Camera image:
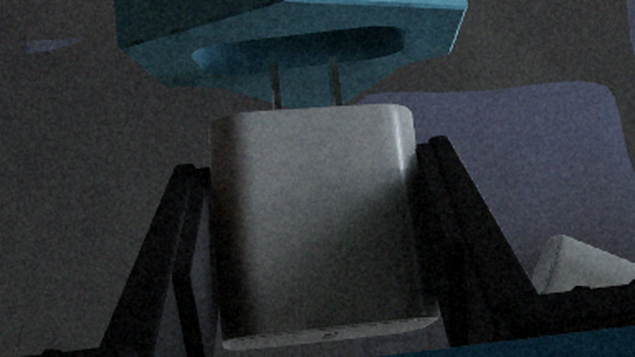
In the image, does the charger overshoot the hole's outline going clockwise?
Yes.

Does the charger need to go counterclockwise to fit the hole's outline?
Yes

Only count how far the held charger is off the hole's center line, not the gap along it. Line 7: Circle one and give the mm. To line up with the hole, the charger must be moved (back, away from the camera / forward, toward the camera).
Forward, toward the camera, 6 mm

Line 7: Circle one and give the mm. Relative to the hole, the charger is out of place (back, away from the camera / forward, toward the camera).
Back, away from the camera, 6 mm

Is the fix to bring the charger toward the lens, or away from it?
Toward the lens, 6 mm.

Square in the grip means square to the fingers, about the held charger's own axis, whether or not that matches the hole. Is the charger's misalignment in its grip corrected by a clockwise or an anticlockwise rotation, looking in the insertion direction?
Anticlockwise

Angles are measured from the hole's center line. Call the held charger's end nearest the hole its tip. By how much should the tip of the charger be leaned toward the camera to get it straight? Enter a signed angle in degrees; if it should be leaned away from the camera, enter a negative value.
9°

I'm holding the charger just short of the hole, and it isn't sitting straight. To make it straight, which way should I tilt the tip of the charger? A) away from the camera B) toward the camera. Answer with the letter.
B

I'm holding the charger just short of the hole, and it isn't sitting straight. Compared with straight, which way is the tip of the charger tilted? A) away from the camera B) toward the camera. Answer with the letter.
A
